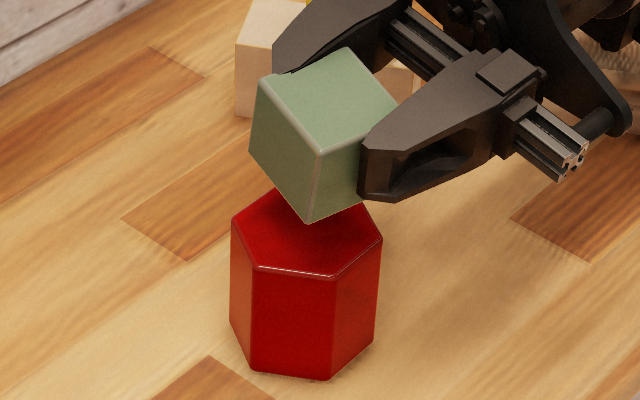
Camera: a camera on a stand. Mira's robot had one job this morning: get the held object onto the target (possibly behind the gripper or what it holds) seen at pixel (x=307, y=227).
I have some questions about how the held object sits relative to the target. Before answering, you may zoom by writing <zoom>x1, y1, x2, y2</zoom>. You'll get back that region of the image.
<zoom>140, 60, 460, 380</zoom>
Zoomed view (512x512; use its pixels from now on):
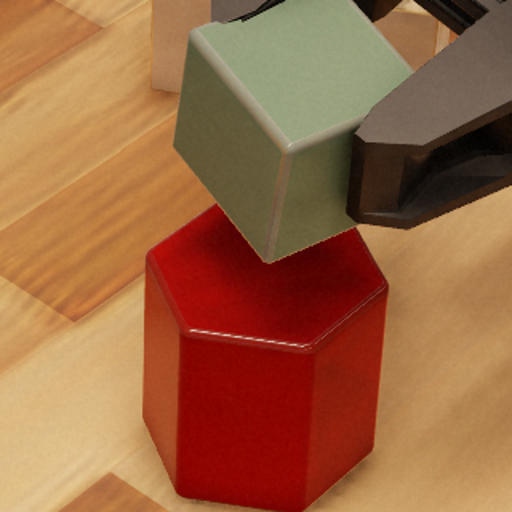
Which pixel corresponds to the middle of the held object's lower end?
(287, 177)
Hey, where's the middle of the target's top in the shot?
(267, 267)
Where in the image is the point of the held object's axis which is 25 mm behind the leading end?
(309, 75)
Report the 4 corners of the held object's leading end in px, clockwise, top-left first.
(168, 147), (309, 91), (407, 207), (264, 268)
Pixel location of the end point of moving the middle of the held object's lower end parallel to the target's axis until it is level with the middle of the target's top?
(283, 258)
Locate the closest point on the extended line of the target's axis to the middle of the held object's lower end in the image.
(272, 185)
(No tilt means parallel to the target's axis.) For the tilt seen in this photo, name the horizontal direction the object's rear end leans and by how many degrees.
Right, 6°
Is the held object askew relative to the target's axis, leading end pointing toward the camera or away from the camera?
away
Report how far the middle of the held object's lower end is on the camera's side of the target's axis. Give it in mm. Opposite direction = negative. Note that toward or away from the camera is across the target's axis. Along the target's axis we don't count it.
-2.4
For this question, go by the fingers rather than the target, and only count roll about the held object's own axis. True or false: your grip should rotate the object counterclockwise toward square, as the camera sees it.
True
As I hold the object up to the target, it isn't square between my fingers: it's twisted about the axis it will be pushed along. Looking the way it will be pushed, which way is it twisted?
Clockwise
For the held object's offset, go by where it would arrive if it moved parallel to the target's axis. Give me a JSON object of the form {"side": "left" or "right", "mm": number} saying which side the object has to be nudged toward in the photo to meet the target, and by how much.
{"side": "left", "mm": 2.5}
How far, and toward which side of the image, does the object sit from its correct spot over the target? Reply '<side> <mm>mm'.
right 2.5mm
